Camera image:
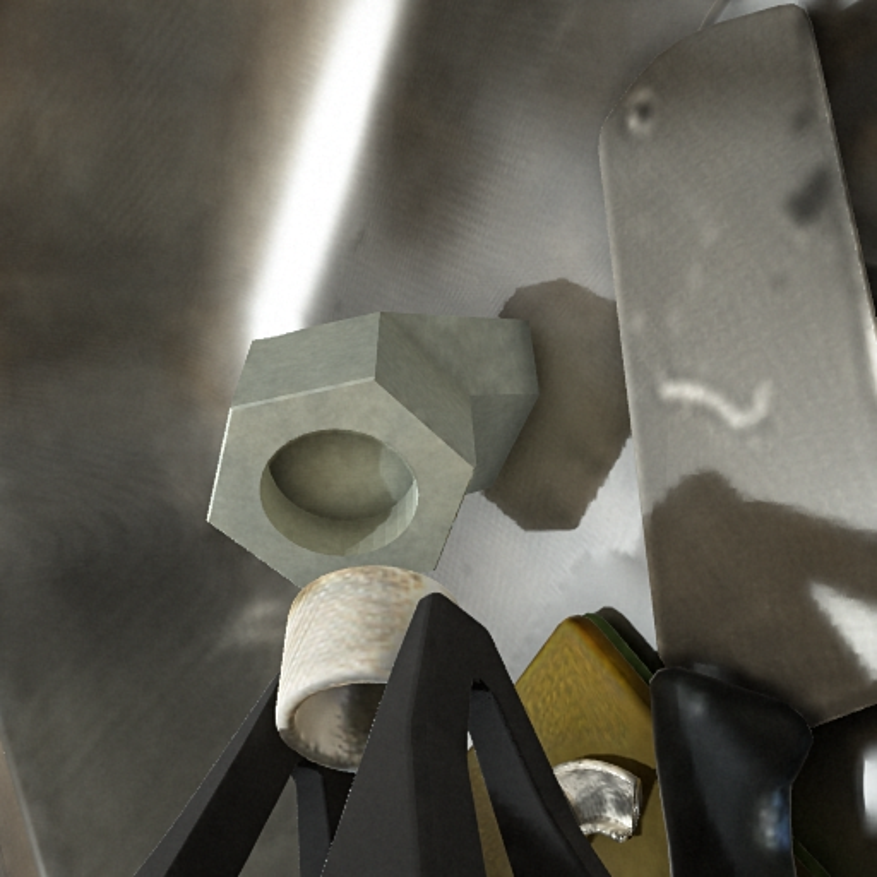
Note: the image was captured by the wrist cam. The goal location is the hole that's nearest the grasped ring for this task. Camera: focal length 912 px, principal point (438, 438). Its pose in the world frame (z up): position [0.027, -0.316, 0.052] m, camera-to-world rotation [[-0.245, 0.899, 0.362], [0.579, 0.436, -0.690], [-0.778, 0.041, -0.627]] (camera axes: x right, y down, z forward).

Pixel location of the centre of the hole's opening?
(339, 495)
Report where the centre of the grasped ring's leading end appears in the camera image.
(376, 620)
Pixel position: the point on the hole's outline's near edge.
(343, 429)
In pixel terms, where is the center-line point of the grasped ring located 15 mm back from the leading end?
(373, 698)
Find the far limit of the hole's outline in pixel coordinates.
(334, 555)
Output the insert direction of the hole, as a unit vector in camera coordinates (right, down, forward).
[-0.02, -0.55, 0.84]
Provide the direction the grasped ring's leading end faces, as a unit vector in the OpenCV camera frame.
[-0.02, -0.67, 0.74]
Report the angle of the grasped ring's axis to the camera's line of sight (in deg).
53.4 degrees
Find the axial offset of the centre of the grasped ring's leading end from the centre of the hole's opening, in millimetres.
37.5 mm
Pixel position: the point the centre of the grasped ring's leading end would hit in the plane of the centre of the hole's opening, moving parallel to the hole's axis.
(383, 488)
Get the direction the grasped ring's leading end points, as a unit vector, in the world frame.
[-0.33, -0.81, -0.48]
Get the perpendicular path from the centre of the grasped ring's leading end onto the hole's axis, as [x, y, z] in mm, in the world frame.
[3.8, -5.1, 6.6]
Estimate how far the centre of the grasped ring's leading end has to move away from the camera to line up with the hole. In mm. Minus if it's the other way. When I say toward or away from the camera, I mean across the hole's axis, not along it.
2.7
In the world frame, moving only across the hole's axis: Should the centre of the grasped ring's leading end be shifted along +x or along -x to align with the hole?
+x
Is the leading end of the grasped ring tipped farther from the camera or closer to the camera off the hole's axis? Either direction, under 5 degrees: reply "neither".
closer
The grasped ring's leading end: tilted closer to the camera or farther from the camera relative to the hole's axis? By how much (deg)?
closer, 8.8 degrees
